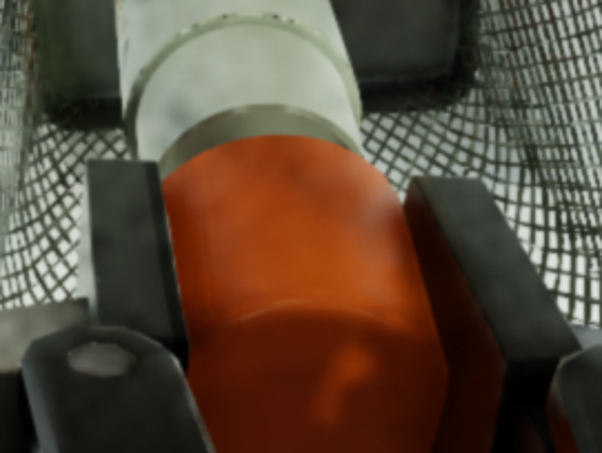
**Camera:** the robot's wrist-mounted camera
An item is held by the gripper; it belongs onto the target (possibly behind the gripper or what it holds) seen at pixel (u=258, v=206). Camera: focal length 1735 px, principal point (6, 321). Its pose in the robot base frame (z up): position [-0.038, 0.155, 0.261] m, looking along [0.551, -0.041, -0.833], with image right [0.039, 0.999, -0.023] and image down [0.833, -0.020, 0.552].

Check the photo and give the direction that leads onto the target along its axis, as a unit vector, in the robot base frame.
[0.00, 0.00, -1.00]
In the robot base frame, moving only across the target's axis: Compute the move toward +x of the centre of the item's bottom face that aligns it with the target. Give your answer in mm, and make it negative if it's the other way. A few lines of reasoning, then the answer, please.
Move to the right ≈ 0.0 mm, along [-0.21, 0.98, 0.00]
Move further from the camera ≈ 1.7 mm, along [0.98, 0.21, 0.00]
x: 0.0 × -0.21 + 1.7 × 0.98 = 1.7 mm
So: 1.7
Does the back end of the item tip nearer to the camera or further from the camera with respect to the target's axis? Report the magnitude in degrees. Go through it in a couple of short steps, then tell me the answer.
If it were straight, the item would be seen about 32° from end-on
It's seen about 37° from end-on
Its back end leans 37 - 32 = 5° further from the camera, so its leading end points nearer to the camera
So: 5° further
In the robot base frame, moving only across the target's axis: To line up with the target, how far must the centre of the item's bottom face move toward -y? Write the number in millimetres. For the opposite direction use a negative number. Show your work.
Move to the right ≈ 0.0 mm, along [-0.21, 0.98, 0.00]
Move further from the camera ≈ 1.7 mm, along [0.98, 0.21, 0.00]
y: 0.0 × 0.98 + 1.7 × 0.21 = 0.4 mm
So: -0.4
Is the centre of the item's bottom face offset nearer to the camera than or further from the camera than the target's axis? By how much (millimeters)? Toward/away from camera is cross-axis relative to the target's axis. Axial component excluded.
1.7 mm nearer
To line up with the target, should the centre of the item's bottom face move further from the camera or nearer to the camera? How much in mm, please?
1.7 mm further
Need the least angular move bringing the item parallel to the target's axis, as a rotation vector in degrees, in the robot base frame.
[0, -5, 0]
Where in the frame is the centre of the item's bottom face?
(267, 251)
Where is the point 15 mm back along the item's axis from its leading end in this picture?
(284, 347)
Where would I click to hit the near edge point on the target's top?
(238, 105)
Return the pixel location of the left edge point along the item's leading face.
(131, 277)
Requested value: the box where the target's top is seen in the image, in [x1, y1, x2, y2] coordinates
[145, 104, 371, 301]
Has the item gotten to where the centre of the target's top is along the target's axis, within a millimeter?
no
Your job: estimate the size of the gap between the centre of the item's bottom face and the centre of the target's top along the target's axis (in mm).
11.8
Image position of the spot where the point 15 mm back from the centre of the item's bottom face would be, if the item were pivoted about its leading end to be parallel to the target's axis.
(284, 336)
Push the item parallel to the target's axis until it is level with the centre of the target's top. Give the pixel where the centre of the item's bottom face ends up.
(256, 192)
